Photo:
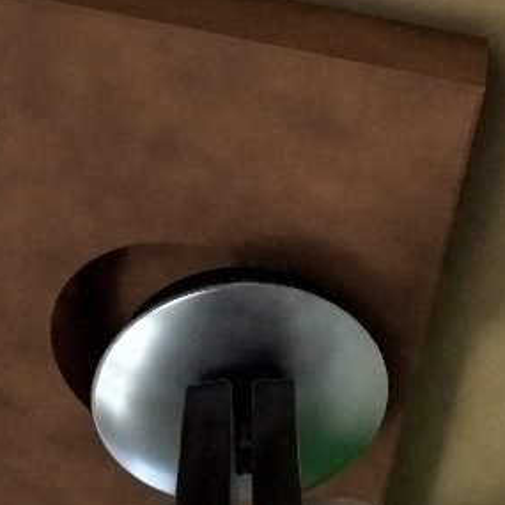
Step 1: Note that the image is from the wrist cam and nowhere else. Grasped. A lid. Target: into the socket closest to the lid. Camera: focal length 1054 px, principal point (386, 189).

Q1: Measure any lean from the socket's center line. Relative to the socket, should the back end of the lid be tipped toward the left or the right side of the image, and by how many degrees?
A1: Toward the left side, 13 degrees
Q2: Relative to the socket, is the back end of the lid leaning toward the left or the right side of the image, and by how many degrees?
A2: Toward the right side, 13 degrees
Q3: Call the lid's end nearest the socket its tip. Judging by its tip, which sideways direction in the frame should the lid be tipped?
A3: Right
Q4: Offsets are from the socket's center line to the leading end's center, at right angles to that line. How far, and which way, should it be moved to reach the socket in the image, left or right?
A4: 9.9 mm left
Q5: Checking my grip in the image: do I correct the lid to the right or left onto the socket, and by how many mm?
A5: Left, 9.9 mm
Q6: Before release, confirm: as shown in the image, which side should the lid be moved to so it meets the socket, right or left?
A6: Left
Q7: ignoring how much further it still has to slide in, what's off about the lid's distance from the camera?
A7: it's too close
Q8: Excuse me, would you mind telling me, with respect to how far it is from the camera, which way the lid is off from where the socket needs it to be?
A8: Too near the camera
